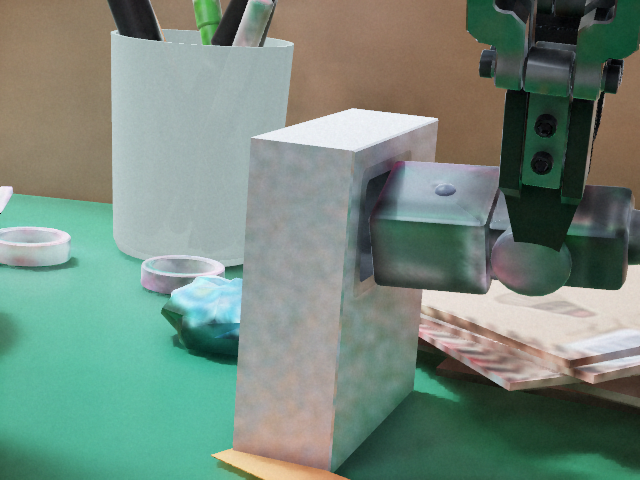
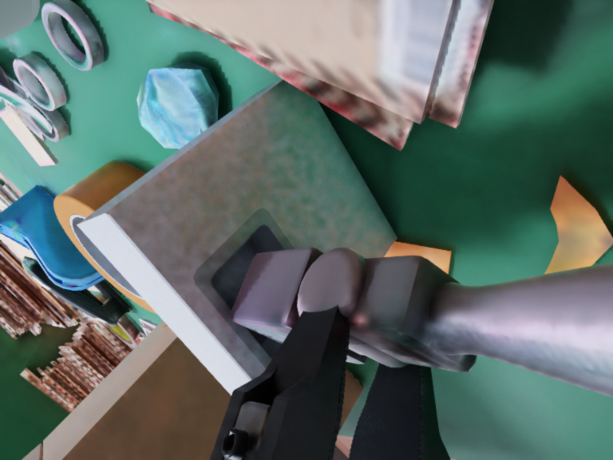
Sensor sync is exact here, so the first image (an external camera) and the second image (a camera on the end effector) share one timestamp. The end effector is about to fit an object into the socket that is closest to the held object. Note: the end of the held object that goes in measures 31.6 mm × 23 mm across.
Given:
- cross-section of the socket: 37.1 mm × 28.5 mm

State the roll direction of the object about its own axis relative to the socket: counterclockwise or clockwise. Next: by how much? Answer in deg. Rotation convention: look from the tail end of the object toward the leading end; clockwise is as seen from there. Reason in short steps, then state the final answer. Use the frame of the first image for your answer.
Across its leading end, its midline runs from (380, 186) to (386, 255)
Matched to the socket, that would run from (384, 181) to (382, 261)
So it's rolled about 22° counterclockwise
Answer: Counterclockwise, 22 deg

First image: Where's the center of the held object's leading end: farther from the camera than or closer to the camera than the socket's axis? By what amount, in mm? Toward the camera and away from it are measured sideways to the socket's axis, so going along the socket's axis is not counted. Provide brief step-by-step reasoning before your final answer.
The first image: leading end at (383, 221), socket at (383, 221)
The second image: leading end at (278, 303), socket at (269, 291)
Let g be the gap along the axis, d the offset away from the first image's camera, and s the offset downward in the first image
s ≈ 0.1 mm
In the first image it looks 0.0 mm out along the axis: 0.96 g + 0.28 d = 0.0
In the second image it looks 3.8 mm across the axis (down is positive): -0.85 d - 0.53 s = 3.8
Solving: g = 1.3 mm, d = -4.5 mm
Answer: Closer, 4.5 mm

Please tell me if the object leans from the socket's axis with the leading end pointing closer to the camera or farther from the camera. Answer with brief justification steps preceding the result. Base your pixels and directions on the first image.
If it were straight, the object would be seen about 74° from end-on
It's seen about 76° from end-on
Its tail end leans 76 - 74 = 2° farther from the camera, so its leading end points closer to the camera
Answer: Closer

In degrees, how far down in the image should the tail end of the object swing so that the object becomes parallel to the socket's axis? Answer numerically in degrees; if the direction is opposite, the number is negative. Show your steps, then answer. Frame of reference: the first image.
Leading end at (383, 221)
50 mm back along its center line: (565, 235)
If it were straight, that would be at (562, 247)
The difference has a component of 12.4 px up in the image
At about 3.76 px/mm, that's 12.4 / 3.76 = 3.3 mm
Its tail end leans asin(3.3 / 50) = 4° that way, so its leading end points down in the image
Answer: 4
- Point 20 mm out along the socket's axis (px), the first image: (452, 231)
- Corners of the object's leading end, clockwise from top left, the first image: (394, 158), (399, 225), (372, 286), (366, 217)
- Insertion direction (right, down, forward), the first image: [-0.93, -0.14, 0.33]
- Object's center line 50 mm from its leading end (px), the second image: (391, 310)
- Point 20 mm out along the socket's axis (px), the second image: (309, 292)
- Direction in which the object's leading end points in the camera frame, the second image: [-0.60, 0.10, 0.80]
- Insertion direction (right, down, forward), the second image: [-0.65, 0.10, 0.75]
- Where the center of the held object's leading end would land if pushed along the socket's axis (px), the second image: (275, 303)
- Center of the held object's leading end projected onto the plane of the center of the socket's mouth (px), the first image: (379, 220)

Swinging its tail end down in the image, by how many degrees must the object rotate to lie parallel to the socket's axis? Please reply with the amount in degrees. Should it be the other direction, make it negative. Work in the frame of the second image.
0

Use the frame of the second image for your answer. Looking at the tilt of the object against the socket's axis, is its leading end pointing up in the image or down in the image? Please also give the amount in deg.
0 deg

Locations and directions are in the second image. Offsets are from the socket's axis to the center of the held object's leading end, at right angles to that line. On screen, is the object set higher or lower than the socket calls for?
lower
